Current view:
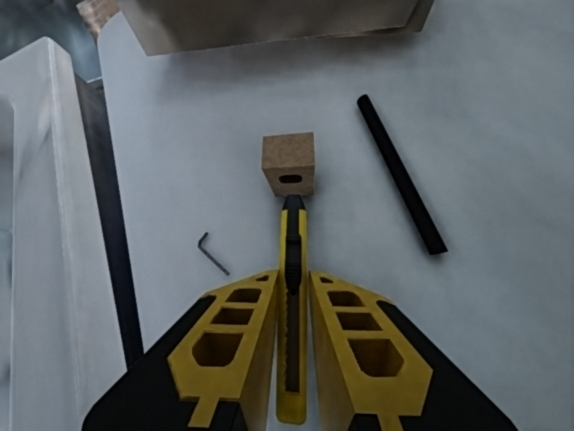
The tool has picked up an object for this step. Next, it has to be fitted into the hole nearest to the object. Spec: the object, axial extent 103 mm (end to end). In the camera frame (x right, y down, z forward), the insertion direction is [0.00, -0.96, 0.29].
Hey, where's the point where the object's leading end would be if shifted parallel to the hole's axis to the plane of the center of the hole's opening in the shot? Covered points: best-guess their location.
[293, 174]
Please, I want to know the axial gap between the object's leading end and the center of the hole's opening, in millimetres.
15.0
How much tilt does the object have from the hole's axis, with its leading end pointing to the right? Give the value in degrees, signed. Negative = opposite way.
1
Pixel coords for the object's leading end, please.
[294, 196]
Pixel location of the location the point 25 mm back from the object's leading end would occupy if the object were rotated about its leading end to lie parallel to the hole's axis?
[294, 237]
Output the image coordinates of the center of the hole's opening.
[290, 179]
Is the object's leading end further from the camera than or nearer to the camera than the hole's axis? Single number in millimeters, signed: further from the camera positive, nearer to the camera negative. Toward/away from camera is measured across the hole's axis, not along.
-5.8
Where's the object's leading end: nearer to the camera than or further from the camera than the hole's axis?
nearer
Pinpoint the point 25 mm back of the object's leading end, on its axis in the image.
[293, 236]
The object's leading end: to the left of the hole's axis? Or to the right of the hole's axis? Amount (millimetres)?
2.3 mm right
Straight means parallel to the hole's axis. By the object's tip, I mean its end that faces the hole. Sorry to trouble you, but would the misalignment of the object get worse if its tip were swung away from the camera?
Yes
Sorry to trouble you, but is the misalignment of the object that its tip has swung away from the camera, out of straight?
Yes
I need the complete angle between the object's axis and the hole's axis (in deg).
3
